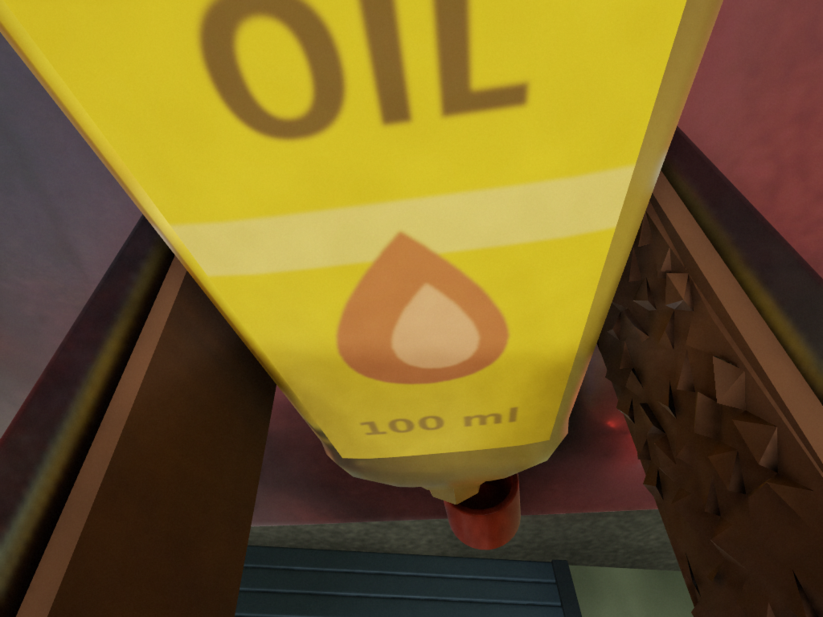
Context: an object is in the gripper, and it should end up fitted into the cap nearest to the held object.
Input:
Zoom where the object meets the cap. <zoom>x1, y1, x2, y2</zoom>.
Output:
<zoom>260, 277, 600, 617</zoom>
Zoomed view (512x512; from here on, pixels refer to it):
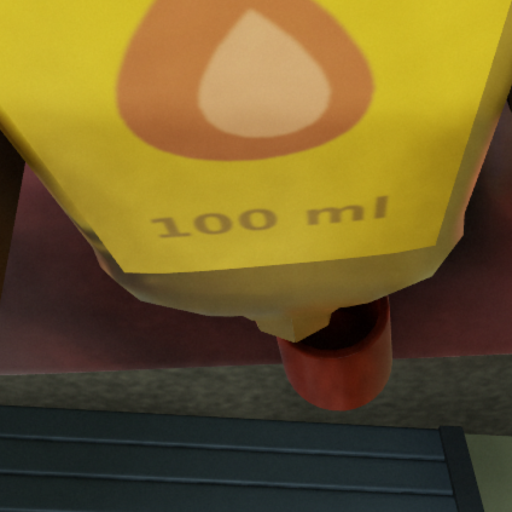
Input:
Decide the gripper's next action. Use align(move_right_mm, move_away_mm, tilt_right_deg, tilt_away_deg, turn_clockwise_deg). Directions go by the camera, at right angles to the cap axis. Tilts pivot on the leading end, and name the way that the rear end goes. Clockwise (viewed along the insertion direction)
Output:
align(6.1, -0.2, -1, 16, 0)
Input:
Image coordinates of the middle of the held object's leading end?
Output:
(290, 293)
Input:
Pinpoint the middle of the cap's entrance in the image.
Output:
(328, 302)
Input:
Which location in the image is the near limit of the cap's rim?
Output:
(338, 350)
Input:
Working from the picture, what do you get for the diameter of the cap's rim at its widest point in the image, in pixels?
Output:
101
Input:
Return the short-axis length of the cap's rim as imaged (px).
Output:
90
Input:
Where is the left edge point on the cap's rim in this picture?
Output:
(278, 309)
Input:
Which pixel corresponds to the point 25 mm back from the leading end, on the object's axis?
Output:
(281, 238)
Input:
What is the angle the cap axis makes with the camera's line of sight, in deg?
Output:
32
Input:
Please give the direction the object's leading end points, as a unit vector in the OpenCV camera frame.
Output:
[0.13, 0.59, 0.80]
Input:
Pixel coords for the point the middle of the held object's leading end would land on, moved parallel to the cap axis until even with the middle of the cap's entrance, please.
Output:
(293, 306)
